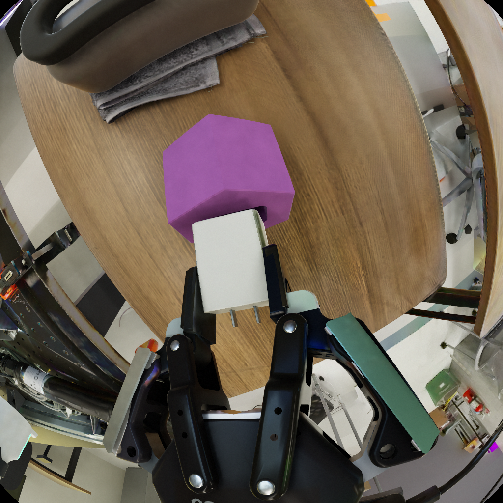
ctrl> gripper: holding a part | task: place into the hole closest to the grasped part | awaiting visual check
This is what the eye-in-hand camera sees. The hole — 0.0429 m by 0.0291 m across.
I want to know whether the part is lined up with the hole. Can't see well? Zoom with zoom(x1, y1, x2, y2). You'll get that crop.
zoom(90, 120, 330, 360)
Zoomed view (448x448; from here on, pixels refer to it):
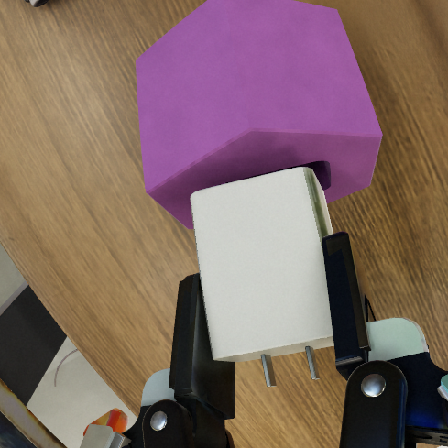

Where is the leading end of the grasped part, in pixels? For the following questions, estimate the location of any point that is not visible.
[258, 193]

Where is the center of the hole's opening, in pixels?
[271, 188]

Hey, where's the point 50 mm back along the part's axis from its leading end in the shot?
[287, 357]

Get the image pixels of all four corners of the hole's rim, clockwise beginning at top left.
[201, 188], [331, 157], [330, 188], [222, 215]

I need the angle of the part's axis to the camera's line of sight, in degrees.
63°

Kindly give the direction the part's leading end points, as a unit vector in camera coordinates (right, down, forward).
[-0.18, -0.92, 0.33]

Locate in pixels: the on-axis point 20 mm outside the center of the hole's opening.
[283, 242]

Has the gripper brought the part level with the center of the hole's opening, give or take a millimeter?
No

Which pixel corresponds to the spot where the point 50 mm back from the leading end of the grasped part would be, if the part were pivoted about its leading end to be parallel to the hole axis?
[294, 356]

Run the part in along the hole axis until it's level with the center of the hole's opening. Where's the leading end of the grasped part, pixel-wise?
[254, 170]

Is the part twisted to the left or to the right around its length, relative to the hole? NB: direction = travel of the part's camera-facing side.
Left

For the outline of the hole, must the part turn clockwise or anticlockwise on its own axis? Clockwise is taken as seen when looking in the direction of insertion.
Clockwise

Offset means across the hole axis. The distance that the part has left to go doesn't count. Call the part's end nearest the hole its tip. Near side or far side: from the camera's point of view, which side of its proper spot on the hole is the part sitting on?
Near side

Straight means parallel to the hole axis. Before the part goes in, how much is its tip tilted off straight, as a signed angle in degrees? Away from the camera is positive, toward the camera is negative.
+6°

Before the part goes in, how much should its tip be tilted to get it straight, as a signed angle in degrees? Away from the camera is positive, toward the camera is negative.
-6°

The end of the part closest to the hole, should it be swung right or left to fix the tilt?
It should be swung left.

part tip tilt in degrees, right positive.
2

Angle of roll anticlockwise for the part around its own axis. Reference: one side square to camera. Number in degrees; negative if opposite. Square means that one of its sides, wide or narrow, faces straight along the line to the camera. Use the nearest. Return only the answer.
12

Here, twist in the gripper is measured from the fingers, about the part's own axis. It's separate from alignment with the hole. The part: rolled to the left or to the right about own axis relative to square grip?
Right
